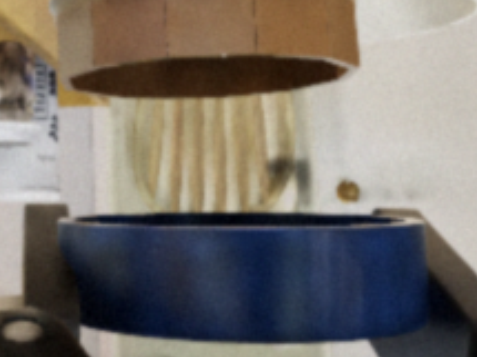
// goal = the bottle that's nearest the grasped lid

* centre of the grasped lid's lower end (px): (234, 219)
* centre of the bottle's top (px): (204, 81)
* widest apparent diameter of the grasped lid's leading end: 367 px
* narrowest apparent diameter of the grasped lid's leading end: 17 px
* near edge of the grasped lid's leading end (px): (236, 228)
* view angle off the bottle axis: 82°
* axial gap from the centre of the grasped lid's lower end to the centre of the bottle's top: 20.5 mm
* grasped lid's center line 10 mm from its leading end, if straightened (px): (238, 291)
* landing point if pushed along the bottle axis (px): (225, 77)
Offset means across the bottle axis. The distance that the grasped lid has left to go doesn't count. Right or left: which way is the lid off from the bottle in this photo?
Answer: It's off to the right.
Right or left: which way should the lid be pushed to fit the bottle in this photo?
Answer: It should be pushed to the left.
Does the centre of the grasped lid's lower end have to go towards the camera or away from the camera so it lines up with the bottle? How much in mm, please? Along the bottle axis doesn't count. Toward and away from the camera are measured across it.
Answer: Hard to tell from this view: somewhere between 4.0 mm towards and 7.0 mm away. A closer look or another angle would help.
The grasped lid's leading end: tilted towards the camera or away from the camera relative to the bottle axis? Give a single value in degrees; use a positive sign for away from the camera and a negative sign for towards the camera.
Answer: -3
